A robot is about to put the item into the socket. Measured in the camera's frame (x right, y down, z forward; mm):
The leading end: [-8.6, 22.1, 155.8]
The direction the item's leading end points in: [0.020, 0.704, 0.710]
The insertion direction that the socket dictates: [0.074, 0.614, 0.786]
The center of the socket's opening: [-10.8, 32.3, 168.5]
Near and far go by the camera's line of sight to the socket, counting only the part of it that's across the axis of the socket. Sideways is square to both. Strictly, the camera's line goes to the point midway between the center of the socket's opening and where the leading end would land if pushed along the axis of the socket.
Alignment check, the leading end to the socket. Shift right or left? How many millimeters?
Left, 3.4 mm
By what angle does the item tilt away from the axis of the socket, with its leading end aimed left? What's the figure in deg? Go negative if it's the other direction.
5
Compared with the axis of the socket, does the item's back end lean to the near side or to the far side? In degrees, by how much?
Far side, 6°
